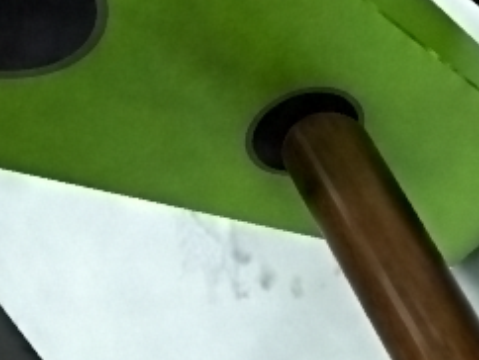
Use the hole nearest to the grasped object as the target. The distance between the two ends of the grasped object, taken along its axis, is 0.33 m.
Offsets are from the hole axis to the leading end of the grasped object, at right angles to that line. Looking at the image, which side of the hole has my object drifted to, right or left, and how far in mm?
Right, 2 mm
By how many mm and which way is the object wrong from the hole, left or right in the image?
2 mm right
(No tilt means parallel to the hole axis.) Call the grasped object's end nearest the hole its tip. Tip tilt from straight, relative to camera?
13° away from the camera.
